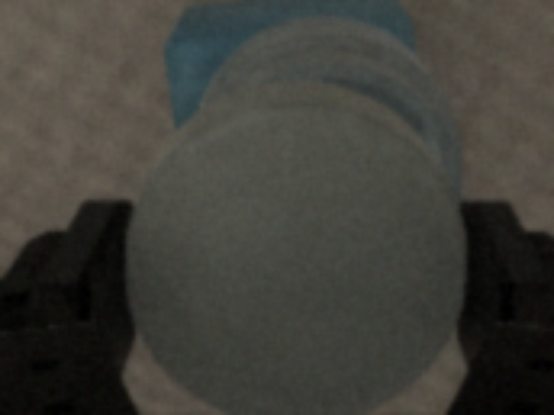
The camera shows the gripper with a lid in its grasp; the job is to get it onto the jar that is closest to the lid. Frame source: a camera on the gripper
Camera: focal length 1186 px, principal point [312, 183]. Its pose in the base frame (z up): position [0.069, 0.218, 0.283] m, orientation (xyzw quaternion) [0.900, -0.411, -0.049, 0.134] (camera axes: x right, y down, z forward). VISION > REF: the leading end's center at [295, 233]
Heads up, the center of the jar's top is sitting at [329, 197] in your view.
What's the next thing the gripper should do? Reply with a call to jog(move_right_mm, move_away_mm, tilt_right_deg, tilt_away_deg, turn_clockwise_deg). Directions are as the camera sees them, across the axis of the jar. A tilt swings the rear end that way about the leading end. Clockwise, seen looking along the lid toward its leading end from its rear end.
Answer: jog(5.9, -1.9, 0, 0, 0)
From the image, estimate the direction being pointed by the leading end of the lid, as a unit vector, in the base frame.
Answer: [0.00, 0.00, -1.00]
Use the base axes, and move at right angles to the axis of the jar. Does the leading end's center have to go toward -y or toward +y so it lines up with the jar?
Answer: -y
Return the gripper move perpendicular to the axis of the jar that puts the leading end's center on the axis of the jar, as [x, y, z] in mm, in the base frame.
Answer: [5.5, -2.8, 0.0]
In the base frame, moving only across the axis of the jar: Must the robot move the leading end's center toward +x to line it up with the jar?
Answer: Yes
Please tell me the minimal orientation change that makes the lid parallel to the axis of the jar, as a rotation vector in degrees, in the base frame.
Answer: [0, 0, 0]
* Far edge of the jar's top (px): [337, 321]
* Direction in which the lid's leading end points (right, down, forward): [-0.02, -0.28, 0.96]
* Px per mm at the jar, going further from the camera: 5.6
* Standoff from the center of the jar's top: 0.0123 m
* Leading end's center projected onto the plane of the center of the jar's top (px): [295, 210]
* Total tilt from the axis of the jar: 0 degrees
